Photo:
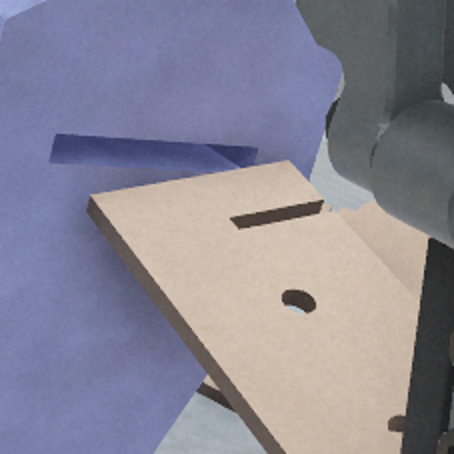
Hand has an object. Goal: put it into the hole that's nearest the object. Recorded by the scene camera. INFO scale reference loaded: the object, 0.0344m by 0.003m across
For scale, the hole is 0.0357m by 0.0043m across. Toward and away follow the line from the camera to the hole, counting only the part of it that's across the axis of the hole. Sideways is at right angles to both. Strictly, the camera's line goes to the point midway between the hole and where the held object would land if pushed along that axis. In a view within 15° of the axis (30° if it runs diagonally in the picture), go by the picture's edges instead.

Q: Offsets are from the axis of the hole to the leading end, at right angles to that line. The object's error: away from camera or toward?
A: Away from the camera.
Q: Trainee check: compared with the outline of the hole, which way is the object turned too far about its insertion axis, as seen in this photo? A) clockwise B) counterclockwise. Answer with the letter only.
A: B
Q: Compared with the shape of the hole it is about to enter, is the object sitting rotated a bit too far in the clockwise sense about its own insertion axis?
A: No
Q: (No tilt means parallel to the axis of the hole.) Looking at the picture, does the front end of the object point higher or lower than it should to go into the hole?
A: higher
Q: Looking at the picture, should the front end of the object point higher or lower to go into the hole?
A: lower
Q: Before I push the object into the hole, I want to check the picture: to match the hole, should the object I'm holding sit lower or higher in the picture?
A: higher
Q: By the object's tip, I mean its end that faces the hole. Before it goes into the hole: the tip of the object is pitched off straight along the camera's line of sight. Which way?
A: Toward the lens
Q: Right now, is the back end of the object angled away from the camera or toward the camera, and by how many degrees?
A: Away from the camera, 9 degrees
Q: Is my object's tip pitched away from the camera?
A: No.
